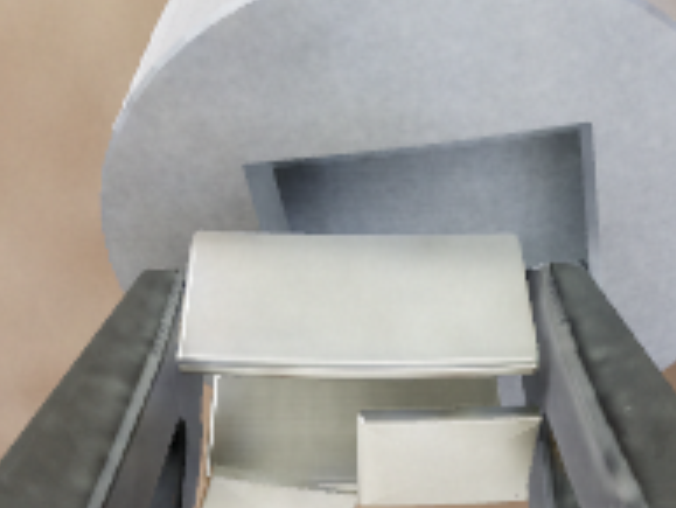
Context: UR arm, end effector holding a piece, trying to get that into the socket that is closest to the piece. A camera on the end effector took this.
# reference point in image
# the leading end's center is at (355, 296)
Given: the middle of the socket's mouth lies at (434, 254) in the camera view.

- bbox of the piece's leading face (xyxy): [195, 220, 515, 354]
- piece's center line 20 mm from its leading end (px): (357, 455)
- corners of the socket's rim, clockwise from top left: (241, 163), (592, 121), (603, 323), (301, 358)
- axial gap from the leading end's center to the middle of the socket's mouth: 7 mm
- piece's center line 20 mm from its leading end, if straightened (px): (349, 439)
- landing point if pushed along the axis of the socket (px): (357, 251)
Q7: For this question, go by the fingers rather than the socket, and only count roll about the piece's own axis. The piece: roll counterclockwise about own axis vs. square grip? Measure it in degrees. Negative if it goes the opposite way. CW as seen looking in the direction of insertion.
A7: -0.1
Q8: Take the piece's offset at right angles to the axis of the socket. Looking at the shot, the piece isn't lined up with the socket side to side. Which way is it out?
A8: Left
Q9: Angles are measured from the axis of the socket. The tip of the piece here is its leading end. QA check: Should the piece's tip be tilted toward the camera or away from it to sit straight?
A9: The tip should be tilted 8.4° away from the camera.
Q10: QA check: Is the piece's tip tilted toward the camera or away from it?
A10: The tip is tilted 8.4° toward the camera.
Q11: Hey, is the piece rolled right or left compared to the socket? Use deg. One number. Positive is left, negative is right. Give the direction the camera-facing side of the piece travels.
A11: -10.2
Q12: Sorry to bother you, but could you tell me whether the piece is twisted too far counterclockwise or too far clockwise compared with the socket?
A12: Clockwise
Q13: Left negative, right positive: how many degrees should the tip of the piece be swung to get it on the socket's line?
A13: 1.9°
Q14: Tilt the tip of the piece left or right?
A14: Right
